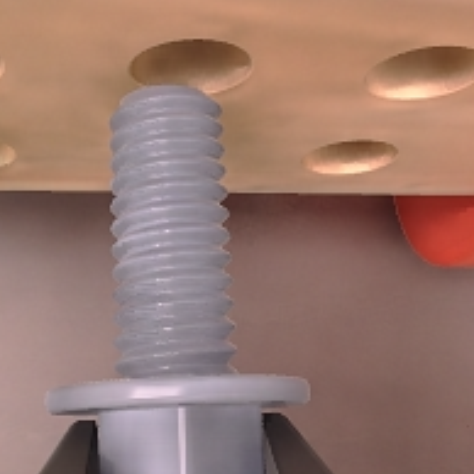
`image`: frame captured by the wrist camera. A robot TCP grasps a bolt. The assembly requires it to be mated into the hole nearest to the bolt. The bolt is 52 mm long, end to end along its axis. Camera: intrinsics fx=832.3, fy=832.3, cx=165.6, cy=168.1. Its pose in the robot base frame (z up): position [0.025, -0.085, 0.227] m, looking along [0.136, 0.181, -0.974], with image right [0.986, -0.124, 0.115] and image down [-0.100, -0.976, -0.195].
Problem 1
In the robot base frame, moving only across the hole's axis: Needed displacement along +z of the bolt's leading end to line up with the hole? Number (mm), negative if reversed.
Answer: 1
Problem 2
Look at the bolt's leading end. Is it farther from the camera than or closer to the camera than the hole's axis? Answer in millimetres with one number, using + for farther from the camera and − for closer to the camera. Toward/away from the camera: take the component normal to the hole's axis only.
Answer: 1
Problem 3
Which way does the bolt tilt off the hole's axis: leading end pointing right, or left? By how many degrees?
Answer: 0 degrees
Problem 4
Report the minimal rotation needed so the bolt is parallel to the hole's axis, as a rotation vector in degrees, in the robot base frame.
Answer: [-2, 0, -1]
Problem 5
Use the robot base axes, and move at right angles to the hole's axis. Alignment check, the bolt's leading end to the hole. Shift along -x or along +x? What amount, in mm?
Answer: +x, 3 mm
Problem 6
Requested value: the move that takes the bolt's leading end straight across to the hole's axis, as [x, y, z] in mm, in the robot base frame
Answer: [3.2, -0.2, 1.2]
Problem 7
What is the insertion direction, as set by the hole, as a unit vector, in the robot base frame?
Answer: [0.11, 0.98, -0.16]
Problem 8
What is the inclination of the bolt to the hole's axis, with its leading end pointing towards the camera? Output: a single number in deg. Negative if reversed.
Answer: 2
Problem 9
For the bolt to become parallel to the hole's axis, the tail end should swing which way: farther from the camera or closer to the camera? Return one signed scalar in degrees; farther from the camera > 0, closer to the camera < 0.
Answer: -2
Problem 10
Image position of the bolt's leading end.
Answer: (168, 102)
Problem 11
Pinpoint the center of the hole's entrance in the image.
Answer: (190, 68)
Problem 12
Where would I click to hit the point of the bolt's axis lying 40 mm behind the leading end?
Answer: (181, 396)
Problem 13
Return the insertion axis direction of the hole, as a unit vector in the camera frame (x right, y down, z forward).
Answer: [-0.03, -0.94, 0.35]
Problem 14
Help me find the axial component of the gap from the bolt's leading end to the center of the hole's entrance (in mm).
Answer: 5 mm
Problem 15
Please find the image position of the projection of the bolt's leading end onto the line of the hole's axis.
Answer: (192, 99)
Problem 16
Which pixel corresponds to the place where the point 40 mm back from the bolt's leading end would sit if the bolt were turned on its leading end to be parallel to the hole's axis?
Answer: (178, 396)
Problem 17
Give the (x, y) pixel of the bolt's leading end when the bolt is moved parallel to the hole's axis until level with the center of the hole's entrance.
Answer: (167, 72)
